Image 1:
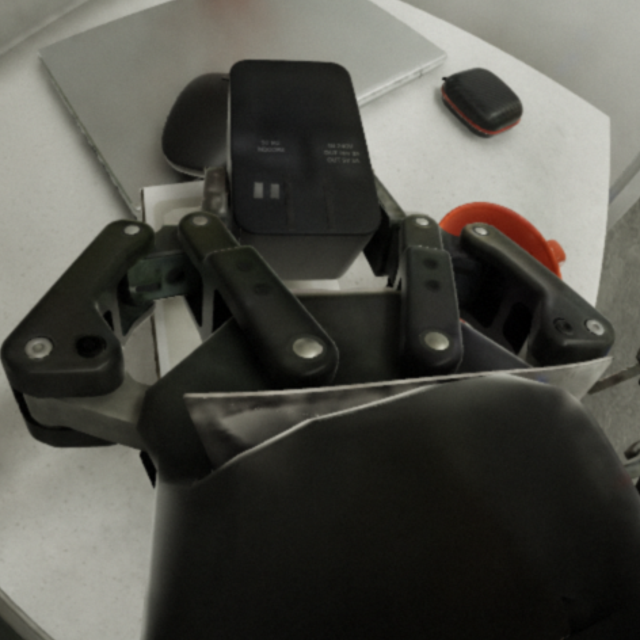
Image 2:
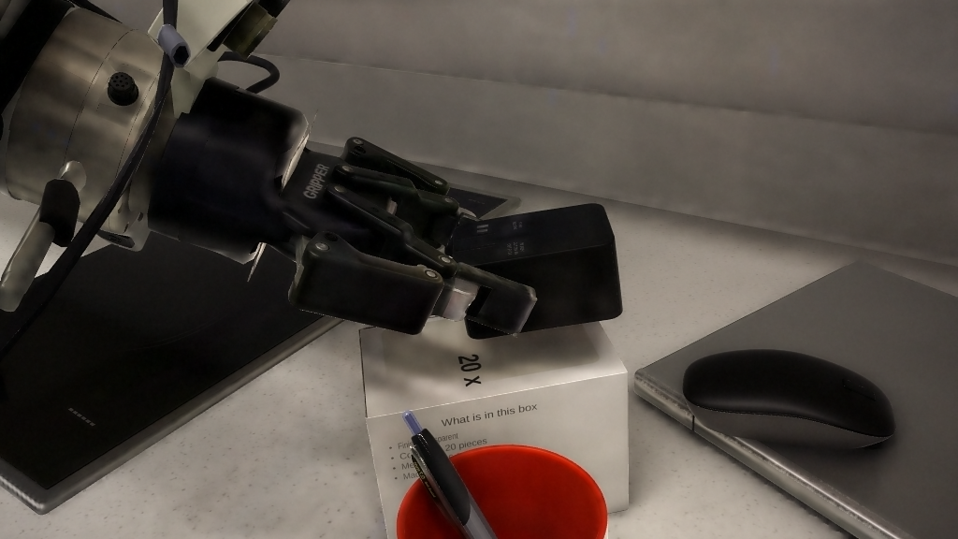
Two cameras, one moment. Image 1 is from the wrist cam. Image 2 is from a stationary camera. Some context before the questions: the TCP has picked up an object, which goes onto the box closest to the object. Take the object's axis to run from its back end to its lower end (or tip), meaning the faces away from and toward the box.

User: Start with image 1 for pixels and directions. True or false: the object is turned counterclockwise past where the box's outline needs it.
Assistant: False
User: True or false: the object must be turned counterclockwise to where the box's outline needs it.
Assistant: True
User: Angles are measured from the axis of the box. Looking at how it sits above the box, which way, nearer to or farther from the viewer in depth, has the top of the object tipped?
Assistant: Toward the viewer
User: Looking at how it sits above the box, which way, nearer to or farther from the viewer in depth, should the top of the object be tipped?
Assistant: Away from the viewer
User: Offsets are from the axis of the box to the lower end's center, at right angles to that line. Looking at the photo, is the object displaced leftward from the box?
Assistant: No
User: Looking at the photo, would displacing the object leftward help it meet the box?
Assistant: Yes
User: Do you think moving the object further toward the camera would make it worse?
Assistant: No
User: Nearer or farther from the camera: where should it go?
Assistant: nearer
